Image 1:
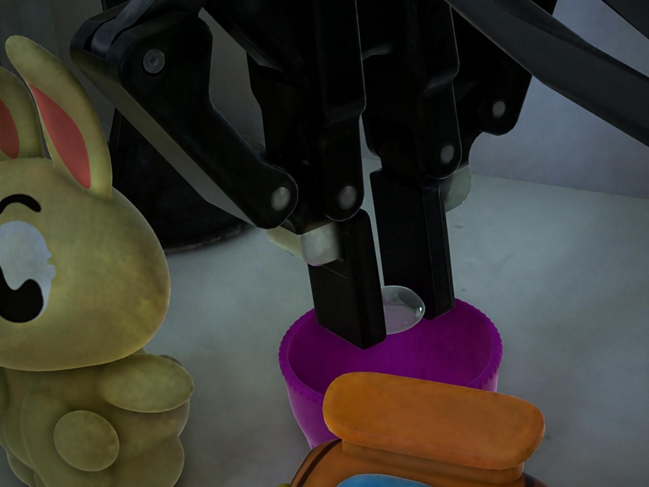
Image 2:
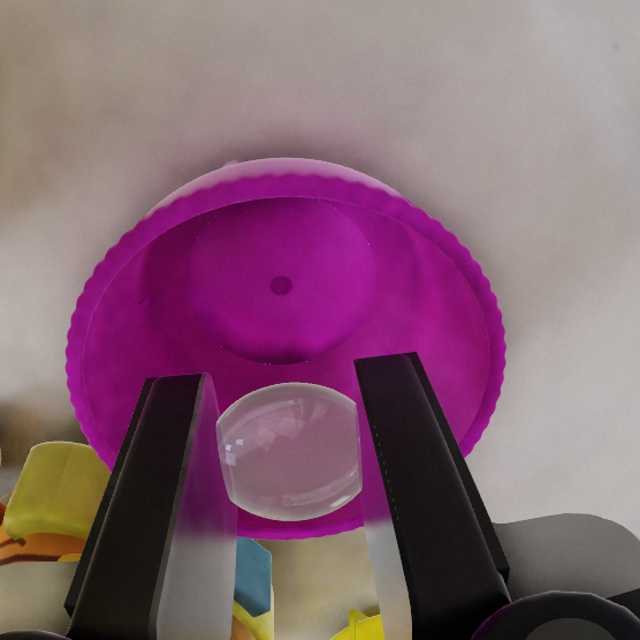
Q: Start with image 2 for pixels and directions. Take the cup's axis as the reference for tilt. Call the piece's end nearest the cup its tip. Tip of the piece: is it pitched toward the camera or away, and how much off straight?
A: Away, 4°
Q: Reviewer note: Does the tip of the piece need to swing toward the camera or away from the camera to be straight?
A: The tip needs to swing 4° toward the camera.
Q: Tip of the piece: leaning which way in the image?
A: Right
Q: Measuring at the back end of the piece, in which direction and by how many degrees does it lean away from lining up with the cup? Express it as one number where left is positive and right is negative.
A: +2°
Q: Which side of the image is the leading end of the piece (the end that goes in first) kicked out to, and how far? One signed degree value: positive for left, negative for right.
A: -2°
